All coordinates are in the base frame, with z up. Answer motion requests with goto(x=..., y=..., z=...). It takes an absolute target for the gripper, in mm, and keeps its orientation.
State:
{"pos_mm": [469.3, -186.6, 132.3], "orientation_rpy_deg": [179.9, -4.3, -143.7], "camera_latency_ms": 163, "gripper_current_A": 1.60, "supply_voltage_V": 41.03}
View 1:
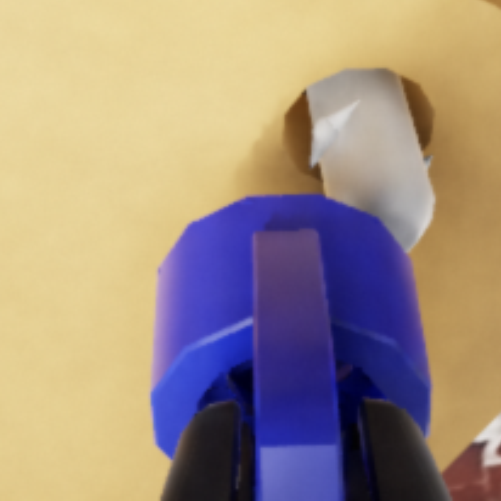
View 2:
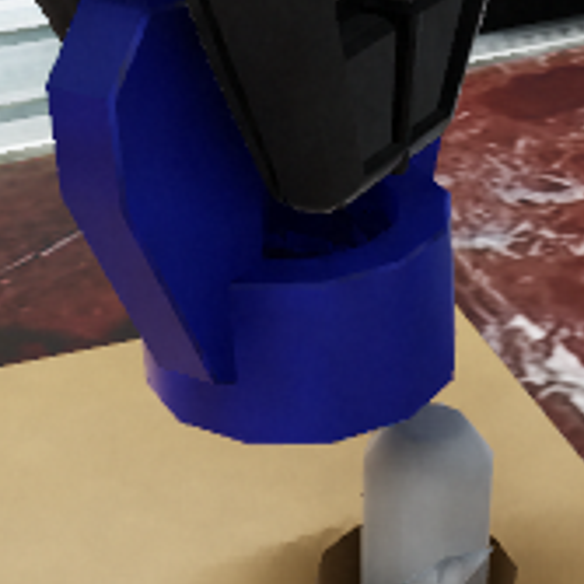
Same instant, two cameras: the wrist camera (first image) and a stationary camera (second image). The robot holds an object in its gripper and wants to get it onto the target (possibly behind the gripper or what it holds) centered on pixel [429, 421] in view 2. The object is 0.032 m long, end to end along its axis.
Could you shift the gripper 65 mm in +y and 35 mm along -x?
goto(x=434.3, y=-121.6, z=132.3)
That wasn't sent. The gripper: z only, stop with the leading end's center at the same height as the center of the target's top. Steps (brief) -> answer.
Now at [469.3, -186.6, 132.3]
Move by [0.0, 0.0, -2.1]
x: 469.3 + 0.0 = 469.3
y: -186.6 + 0.0 = -186.6
z: 132.3 - 2.1 = 130.2
Answer: goto(x=469.3, y=-186.6, z=130.2)
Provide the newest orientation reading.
[179.9, -4.3, -143.7]
